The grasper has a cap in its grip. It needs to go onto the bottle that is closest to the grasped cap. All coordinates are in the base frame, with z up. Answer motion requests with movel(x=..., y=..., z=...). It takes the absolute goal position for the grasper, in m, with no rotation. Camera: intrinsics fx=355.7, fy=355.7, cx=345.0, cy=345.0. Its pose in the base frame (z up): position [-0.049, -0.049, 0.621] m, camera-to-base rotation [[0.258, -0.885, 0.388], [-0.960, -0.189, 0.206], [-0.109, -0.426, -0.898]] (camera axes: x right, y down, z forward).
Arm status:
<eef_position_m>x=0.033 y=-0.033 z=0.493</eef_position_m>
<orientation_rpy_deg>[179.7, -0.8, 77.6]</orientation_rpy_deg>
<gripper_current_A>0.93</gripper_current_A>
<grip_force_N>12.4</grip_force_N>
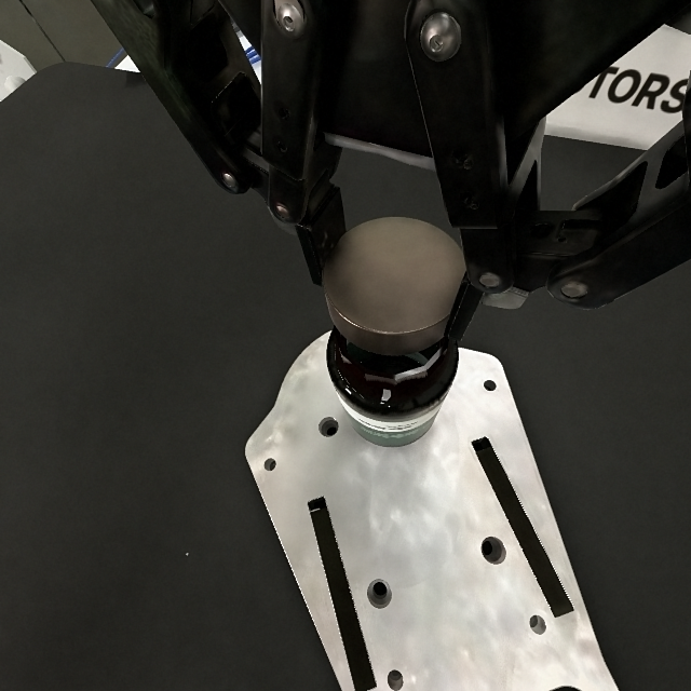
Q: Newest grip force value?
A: 12.4 N

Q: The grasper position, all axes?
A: x=0.033 y=-0.033 z=0.493
